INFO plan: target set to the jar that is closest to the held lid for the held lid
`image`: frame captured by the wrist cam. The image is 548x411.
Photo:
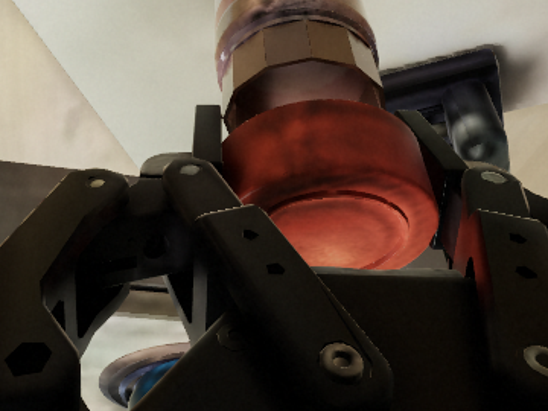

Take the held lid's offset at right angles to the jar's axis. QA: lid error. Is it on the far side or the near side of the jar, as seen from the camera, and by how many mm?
Near side, 2.4 mm
